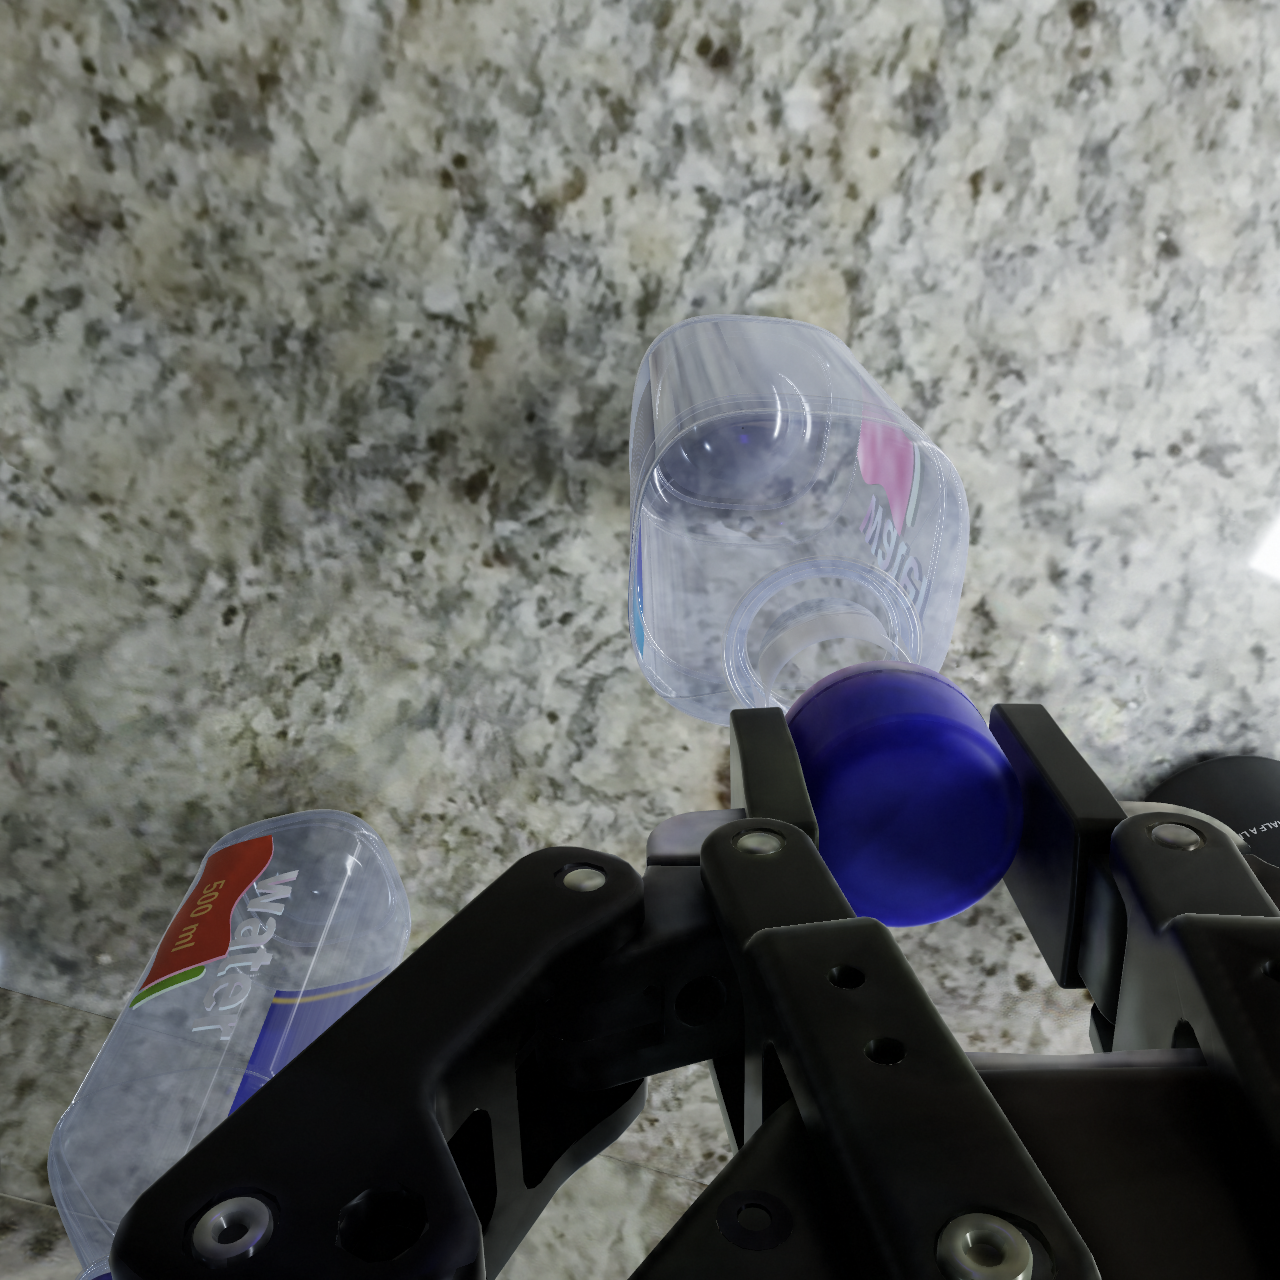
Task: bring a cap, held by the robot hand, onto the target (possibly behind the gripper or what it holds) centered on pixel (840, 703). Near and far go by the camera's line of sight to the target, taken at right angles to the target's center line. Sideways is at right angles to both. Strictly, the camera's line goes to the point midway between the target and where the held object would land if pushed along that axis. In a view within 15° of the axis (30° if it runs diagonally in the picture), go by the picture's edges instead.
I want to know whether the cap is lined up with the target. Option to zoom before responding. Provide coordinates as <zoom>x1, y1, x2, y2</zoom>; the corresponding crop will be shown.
<zoom>650, 500, 1070, 920</zoom>
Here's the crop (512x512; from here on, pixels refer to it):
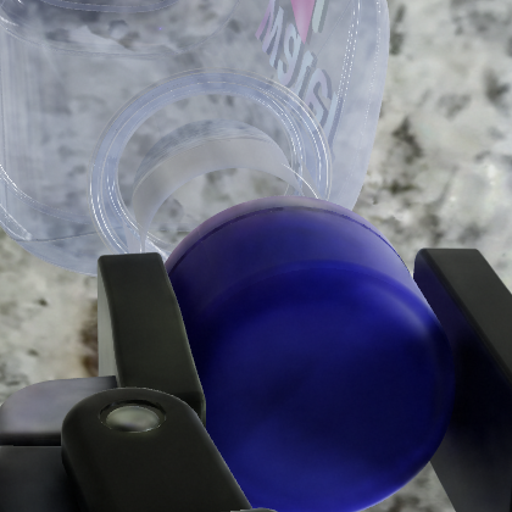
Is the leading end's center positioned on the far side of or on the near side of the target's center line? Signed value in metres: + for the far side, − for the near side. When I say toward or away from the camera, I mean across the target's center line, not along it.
+0.0036
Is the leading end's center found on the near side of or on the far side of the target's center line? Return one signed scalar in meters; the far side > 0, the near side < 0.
+0.0036
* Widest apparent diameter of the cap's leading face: 267 px
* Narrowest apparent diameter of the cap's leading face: 238 px
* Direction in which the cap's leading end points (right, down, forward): [0.01, -0.32, 0.95]
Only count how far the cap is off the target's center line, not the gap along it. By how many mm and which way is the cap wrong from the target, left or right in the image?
2.2 mm right
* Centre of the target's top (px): (231, 247)
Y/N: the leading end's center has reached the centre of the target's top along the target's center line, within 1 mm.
No
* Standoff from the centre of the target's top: 0.0133 m
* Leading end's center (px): (279, 318)
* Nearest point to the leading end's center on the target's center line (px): (251, 299)
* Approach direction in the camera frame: [-0.02, -0.41, 0.91]
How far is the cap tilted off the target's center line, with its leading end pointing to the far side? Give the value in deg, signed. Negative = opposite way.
+6
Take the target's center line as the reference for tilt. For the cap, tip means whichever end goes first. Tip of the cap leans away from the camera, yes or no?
Yes
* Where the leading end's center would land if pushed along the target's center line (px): (258, 265)
